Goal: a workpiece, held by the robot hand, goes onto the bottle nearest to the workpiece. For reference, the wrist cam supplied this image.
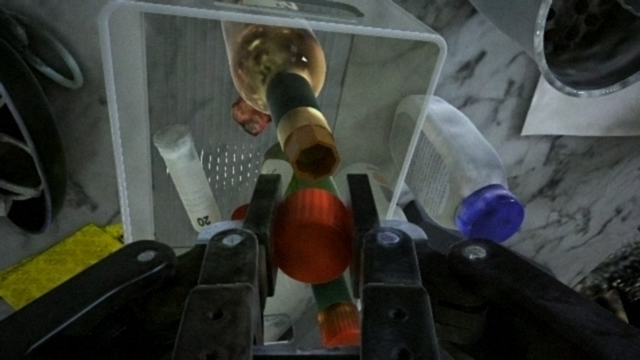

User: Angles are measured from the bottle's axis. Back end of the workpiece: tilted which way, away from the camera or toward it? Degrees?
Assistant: Toward the camera, 13°
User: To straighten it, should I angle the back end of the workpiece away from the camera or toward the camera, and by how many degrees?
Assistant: Away from the camera, 13 degrees
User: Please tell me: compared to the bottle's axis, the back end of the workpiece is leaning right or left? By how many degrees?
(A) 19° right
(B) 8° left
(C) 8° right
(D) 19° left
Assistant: B
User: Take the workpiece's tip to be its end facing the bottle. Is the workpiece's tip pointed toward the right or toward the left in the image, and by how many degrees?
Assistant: Toward the right, 8°
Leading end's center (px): (312, 218)
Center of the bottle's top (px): (315, 162)
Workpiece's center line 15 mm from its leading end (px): (313, 246)
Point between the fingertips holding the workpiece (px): (313, 200)
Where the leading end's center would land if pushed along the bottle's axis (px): (296, 170)
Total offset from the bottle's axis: 7.5 mm
